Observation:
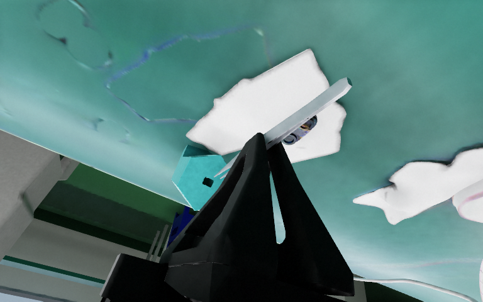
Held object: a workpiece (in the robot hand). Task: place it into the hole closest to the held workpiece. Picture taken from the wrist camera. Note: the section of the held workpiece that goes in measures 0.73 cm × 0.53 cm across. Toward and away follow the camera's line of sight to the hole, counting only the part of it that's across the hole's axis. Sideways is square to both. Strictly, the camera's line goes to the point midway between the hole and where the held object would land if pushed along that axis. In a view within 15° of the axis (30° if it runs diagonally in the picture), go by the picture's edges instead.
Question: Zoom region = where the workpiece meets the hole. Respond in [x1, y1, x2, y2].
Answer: [170, 130, 270, 230]
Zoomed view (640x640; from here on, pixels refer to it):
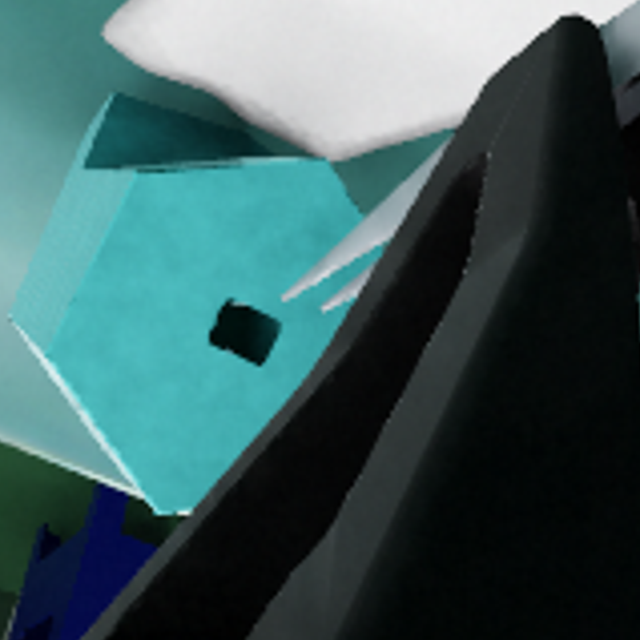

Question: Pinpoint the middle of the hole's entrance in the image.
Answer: [245, 332]

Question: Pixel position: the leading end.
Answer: [303, 303]

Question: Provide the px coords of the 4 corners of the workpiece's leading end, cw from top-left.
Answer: [280, 294], [326, 306], [325, 313], [280, 300]

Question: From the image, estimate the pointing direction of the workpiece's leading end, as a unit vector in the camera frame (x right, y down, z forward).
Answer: [-0.53, 0.41, 0.74]

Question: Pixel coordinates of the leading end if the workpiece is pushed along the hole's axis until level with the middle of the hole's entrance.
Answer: [296, 301]

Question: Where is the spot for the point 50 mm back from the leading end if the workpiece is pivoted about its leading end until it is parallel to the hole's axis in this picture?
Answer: [461, 354]

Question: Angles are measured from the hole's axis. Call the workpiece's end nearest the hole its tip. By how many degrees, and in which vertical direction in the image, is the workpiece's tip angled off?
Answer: 26° down

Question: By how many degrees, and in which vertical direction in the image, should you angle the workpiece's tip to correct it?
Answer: 26° up

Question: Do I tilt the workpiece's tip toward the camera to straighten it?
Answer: No.

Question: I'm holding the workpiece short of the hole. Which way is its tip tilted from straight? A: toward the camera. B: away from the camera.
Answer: A

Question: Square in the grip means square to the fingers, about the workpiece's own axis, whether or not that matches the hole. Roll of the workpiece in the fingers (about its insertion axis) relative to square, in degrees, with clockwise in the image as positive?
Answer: -9°

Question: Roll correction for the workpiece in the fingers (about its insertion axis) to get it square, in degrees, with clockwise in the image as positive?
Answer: 9°

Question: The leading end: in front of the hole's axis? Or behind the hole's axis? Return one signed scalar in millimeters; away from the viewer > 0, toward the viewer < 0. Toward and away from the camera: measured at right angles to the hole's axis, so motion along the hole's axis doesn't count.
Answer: 5

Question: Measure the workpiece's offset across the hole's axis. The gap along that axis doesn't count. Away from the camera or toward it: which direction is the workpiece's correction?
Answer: Toward the camera.

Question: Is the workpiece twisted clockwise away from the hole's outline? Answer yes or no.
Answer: No

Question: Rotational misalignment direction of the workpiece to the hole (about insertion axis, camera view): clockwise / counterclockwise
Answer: counterclockwise
